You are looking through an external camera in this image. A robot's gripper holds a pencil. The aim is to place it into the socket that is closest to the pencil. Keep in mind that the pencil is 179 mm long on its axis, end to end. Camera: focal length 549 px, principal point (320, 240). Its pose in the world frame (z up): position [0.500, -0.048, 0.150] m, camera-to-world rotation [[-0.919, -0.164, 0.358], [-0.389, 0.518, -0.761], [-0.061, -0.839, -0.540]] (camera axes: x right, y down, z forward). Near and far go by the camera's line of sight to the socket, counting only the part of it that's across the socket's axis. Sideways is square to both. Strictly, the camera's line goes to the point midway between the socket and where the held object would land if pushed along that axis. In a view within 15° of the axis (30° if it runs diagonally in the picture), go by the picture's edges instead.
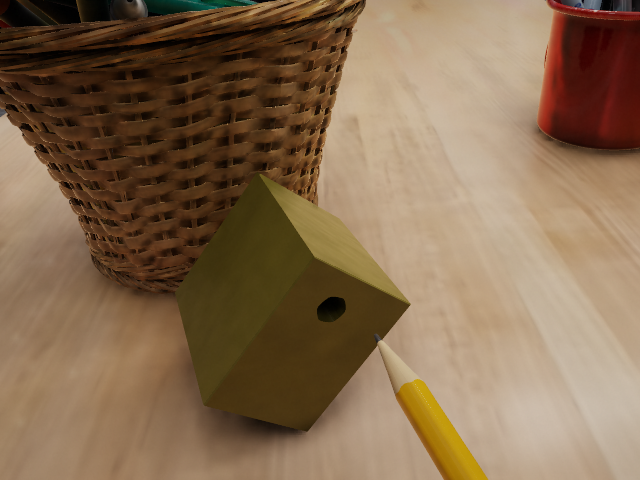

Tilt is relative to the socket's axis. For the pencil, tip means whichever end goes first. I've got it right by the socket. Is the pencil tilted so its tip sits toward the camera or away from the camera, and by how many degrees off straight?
Tip toward the camera, 7°

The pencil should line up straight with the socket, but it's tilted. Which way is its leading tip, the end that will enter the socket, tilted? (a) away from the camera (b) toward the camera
b

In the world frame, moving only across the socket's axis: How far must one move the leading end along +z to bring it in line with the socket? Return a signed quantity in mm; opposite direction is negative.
-6.5

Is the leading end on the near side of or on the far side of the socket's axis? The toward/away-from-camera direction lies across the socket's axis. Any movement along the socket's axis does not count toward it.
Near side

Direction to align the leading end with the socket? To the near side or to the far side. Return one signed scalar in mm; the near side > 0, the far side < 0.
-4.5

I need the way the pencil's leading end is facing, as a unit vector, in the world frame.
[0.70, -0.71, 0.13]

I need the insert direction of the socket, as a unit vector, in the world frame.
[0.69, -0.72, 0.00]
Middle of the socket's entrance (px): (331, 309)
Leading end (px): (374, 333)
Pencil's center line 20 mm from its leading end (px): (414, 397)
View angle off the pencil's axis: 55°
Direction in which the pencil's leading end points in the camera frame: [-0.37, -0.59, 0.72]

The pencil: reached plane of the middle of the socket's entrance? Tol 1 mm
No
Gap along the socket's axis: 20.6 mm
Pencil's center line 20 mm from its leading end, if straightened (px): (413, 390)
